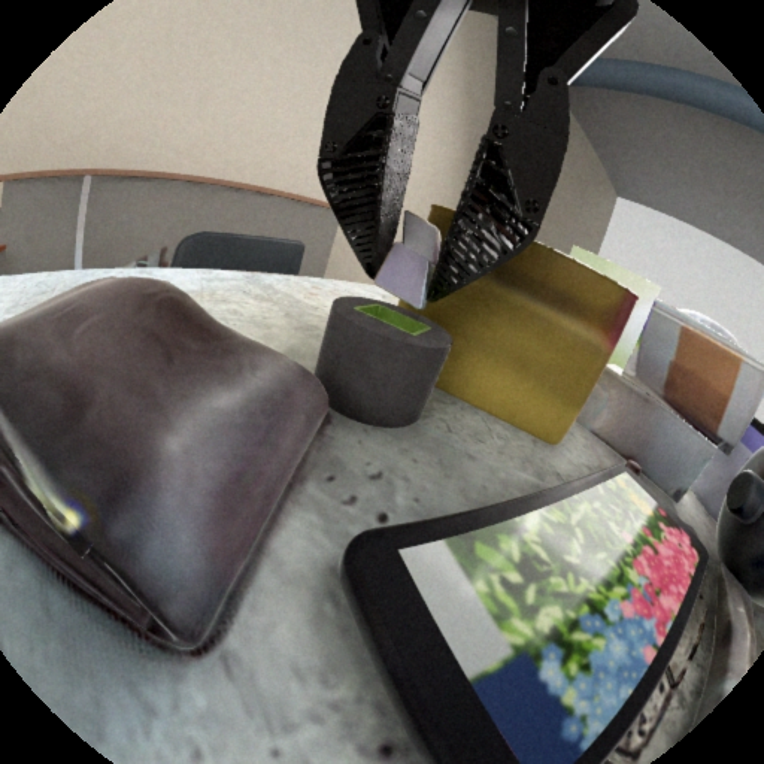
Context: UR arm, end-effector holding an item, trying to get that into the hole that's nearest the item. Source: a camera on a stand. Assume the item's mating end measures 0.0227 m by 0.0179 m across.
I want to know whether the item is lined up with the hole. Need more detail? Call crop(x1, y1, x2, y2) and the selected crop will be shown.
crop(310, 180, 510, 380)
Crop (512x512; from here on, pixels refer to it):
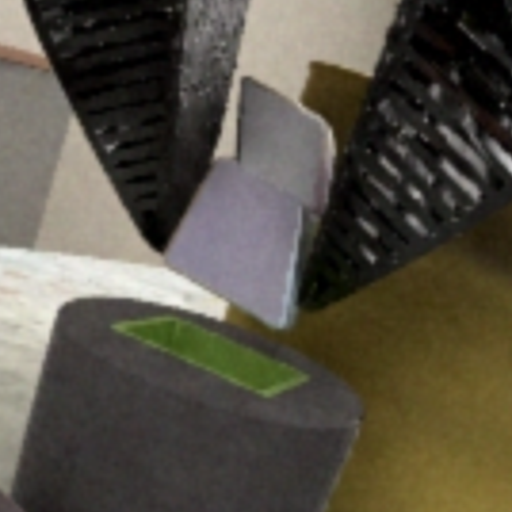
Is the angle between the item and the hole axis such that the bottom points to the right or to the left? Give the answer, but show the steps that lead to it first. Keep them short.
Bottom at (229, 299)
30 mm back along its center line: (319, 143)
If it were straight, that would be at (289, 127)
The difference has a component of 33.9 px to the right
At about 6.28 px/mm, that's 33.9 / 6.28 = 5.4 mm
Its upper end leans asin(5.4 / 30) = 10° that way, so its bottom points to the left
Answer: Left
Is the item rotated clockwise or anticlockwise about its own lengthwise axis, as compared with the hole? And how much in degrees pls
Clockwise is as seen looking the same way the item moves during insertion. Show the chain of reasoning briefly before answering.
Across its bottom, its midline runs from (172, 267) to (287, 333)
Matched to the hole, that would run from (175, 268) to (285, 333)
So it's rolled about 8° anticlockwise
Answer: Anticlockwise, 8 degrees
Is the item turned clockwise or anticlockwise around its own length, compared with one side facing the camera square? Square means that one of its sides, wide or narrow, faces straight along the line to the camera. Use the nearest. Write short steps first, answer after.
Across its bottom, its midline runs from (172, 267) to (287, 333)
Square to the camera, that would run from (170, 267) to (287, 332)
So it's rolled about 11° clockwise
Answer: Clockwise
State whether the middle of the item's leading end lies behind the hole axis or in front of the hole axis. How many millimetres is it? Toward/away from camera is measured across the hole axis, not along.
Can't tell exactly from this view: probably between 0.0 mm and 11.0 mm behind. I'd look again from closer, or from another side.
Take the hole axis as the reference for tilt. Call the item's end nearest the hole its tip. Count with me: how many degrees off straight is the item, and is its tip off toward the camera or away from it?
7 degrees, toward the camera.
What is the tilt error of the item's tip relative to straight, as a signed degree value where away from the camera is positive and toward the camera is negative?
-7°
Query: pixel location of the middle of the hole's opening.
(214, 351)
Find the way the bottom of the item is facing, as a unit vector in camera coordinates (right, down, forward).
[-0.48, 0.82, 0.31]
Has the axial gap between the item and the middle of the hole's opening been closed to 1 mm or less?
No
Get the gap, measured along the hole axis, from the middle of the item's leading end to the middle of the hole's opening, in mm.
8.2 mm
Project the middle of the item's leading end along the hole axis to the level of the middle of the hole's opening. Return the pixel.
(213, 345)
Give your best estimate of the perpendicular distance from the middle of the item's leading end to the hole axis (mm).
4.0 mm
